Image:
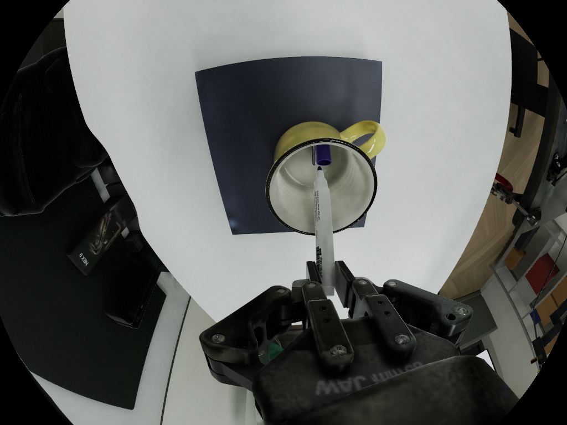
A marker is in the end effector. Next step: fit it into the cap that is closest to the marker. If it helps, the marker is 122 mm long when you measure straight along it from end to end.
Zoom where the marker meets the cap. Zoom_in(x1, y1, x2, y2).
zoom_in(270, 120, 370, 220)
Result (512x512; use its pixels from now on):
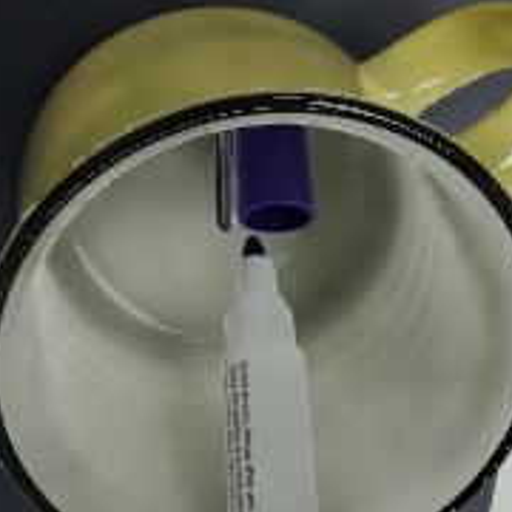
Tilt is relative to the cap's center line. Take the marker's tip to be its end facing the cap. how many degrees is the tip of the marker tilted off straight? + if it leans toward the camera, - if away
-15°
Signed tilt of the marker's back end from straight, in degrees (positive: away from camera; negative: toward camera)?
-15°
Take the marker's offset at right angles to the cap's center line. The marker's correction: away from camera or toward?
Away from the camera.
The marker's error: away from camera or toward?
Toward the camera.
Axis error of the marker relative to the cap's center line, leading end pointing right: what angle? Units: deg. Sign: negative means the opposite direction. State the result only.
-2
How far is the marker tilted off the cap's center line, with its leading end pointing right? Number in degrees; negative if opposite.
-2
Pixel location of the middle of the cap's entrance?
(276, 218)
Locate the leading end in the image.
(252, 236)
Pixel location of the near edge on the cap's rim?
(276, 204)
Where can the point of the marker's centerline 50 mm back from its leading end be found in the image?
(270, 468)
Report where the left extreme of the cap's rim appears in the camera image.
(243, 220)
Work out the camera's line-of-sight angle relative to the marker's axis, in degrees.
52°
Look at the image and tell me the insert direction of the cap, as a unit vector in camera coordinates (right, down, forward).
[0.00, -0.98, 0.19]
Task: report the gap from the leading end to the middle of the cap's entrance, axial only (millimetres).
4.9 mm
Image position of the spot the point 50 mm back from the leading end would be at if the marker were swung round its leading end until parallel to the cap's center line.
(264, 490)
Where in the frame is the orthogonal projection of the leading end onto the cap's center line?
(278, 241)
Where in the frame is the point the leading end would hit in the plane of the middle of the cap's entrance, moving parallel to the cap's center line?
(250, 213)
